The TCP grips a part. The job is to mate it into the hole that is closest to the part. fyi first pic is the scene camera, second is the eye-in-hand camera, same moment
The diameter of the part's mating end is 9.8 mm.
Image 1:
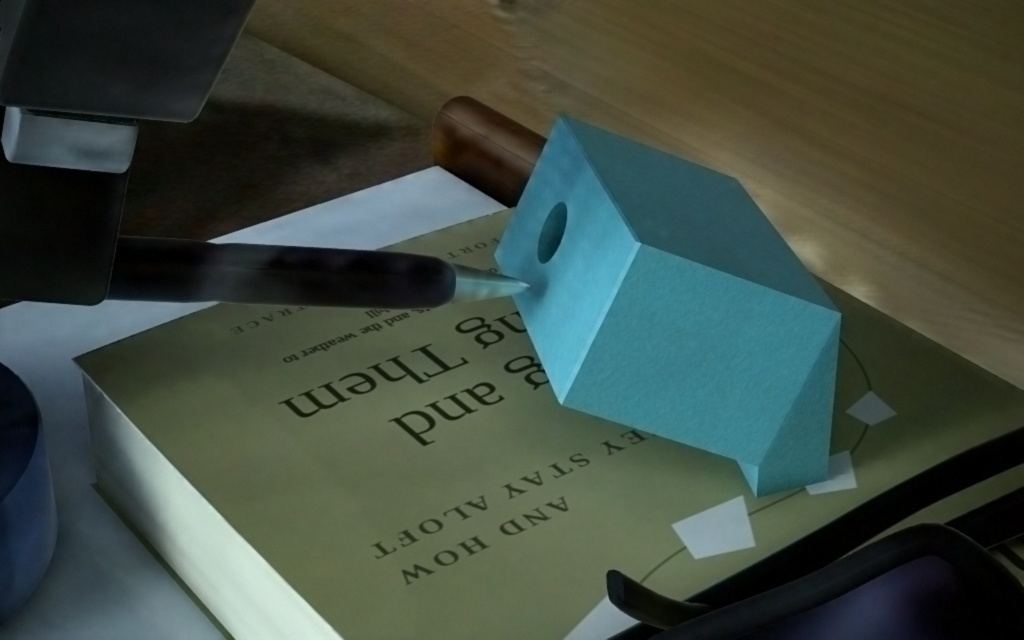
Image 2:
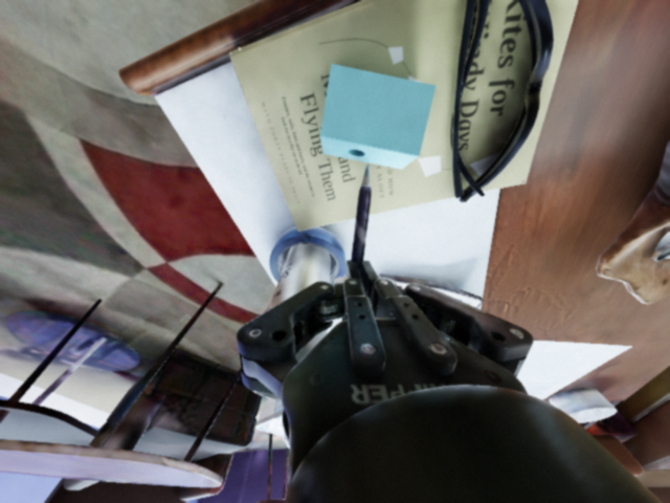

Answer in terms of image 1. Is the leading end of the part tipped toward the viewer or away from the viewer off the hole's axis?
away

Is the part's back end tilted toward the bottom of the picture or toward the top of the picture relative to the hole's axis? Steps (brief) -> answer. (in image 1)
Leading end at (531, 287)
50 mm back along its center line: (246, 274)
If it were straight, that would be at (259, 196)
The difference has a component of 77.7 px toward the bottom of the picture
At about 6.1 px/mm, that's 77.7 / 6.1 = 12.7 mm
Its back end leans asin(12.7 / 50) = 15° that way, so its leading end points toward the top of the picture
Answer: down

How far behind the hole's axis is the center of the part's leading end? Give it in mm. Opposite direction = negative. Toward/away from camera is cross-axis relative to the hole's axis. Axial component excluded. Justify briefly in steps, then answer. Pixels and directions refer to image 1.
Image 1: leading end at (531, 287), hole at (552, 232)
Image 2: leading end at (368, 163), hole at (356, 153)
Let g be the gap along the axis, d the offset away from image 1's camera, and s the offset downward in image 1
s ≈ 10.2 mm
In image 1 it looks 0.4 mm out along the axis: 0.94 g + 0.34 d - 0.01 s = 0.4
In image 2 it looks 9.6 mm across the axis (right is positive): -0.96 d + 0.28 s = 9.6
Solving: g = 3.1 mm, d = -7.0 mm
Answer: -7.0

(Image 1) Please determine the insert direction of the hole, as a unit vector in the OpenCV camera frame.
[0.90, 0.29, 0.33]

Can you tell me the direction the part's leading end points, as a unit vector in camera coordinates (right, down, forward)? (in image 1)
[0.93, 0.04, 0.35]

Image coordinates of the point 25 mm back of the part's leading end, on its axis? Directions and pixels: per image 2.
(364, 200)

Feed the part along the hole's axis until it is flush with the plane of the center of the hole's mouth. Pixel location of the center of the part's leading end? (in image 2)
(369, 159)

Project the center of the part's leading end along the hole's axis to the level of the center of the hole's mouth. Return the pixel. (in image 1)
(546, 292)

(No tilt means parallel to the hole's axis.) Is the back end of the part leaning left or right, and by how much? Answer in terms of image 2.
Right, 6°

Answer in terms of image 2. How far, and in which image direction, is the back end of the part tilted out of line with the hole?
6° to the right
